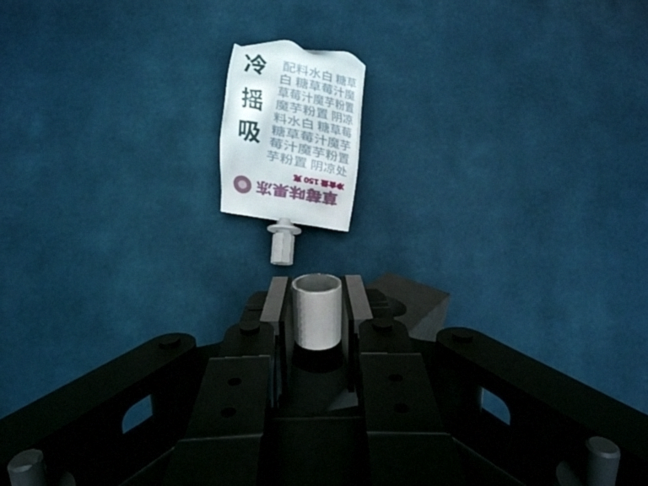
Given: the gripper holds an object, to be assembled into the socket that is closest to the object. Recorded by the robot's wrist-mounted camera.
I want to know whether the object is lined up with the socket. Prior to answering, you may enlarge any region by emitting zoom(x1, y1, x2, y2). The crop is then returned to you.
zoom(260, 230, 410, 380)
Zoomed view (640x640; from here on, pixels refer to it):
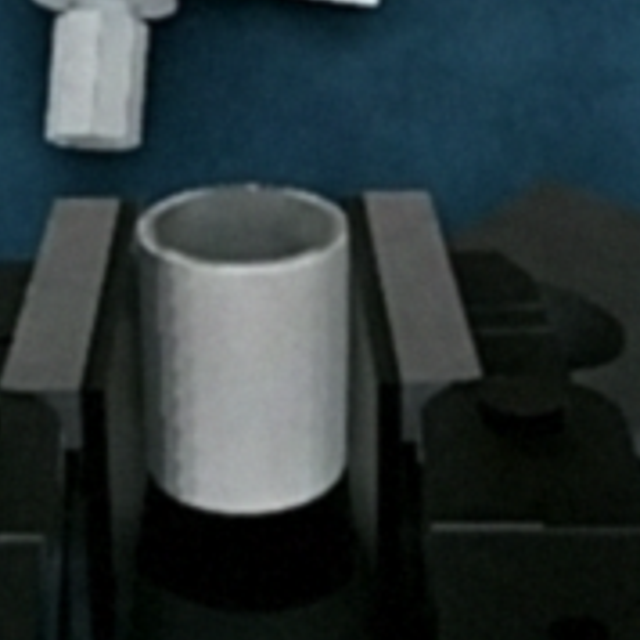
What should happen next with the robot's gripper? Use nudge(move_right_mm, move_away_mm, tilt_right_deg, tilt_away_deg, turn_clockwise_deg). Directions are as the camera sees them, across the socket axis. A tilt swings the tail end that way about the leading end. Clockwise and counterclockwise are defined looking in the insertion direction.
nudge(0.2, 1.7, 7, -1, 0)
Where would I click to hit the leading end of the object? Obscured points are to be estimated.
(246, 462)
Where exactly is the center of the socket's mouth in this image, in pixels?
(239, 537)
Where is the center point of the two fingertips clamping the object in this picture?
(246, 347)
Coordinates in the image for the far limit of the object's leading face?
(252, 414)
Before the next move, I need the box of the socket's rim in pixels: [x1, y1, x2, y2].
[118, 471, 358, 611]
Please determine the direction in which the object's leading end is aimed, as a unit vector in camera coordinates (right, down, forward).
[0.01, 0.95, 0.32]
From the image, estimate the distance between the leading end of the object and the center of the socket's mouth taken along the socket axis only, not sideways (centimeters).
0.8 cm
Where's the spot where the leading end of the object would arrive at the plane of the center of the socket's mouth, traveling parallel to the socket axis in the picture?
(235, 548)
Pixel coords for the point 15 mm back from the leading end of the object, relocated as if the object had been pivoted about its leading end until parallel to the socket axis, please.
(268, 293)
